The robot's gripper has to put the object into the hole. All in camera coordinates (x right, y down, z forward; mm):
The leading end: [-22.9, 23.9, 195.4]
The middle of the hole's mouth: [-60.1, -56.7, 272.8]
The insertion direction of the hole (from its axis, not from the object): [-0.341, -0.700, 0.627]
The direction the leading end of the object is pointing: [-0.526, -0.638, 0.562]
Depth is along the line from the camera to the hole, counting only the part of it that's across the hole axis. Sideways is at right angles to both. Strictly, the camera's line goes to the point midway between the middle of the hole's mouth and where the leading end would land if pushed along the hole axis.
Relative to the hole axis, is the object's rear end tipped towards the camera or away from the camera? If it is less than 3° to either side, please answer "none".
none
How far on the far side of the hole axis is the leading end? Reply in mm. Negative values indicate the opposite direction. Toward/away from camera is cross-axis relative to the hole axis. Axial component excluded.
-4
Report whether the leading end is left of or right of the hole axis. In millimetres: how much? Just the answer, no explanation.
Left, 3 mm
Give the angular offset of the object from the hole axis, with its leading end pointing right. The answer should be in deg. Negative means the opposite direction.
-12
